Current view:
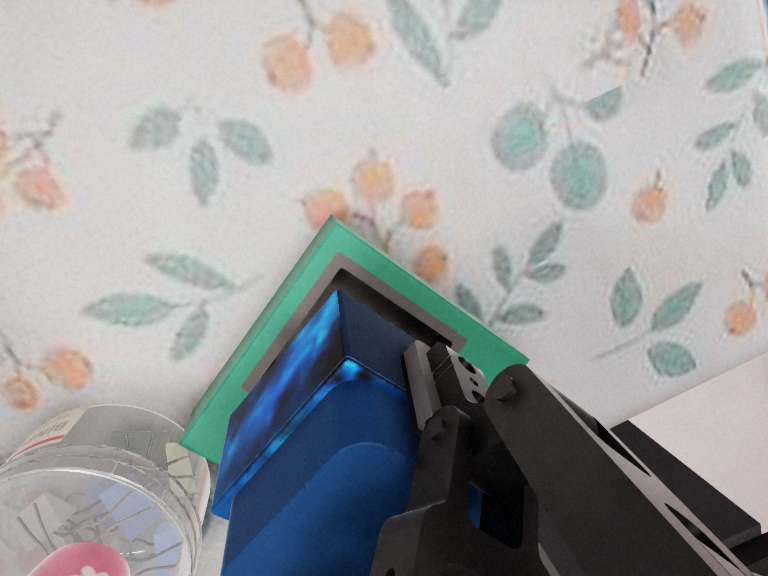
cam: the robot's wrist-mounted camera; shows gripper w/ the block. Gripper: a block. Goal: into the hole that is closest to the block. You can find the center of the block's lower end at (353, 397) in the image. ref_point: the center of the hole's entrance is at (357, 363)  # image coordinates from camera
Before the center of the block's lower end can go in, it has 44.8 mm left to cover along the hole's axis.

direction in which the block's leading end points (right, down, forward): [-0.14, -0.45, 0.88]
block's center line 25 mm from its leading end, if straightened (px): (363, 435)

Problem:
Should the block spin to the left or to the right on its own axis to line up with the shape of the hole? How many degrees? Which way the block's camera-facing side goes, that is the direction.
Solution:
1.3° left

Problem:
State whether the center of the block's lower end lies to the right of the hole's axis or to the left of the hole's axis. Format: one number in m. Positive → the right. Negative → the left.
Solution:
-0.0052

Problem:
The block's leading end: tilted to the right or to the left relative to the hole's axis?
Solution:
right

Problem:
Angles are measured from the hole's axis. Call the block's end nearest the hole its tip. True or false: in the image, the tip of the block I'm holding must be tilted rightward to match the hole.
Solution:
False

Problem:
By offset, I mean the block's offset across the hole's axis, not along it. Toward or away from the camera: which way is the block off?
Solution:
Toward the camera

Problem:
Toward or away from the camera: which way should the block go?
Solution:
Away from the camera
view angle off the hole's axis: 24.6°

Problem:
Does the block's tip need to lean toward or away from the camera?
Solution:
It needs to lean away from the camera.

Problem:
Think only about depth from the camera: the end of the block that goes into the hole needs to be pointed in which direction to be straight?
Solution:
Away from the camera
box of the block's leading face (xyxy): [227, 287, 474, 484]
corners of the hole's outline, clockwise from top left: (341, 266), (453, 343), (372, 449), (256, 384)
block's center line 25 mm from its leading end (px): (361, 449)
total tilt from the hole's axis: 11.8°
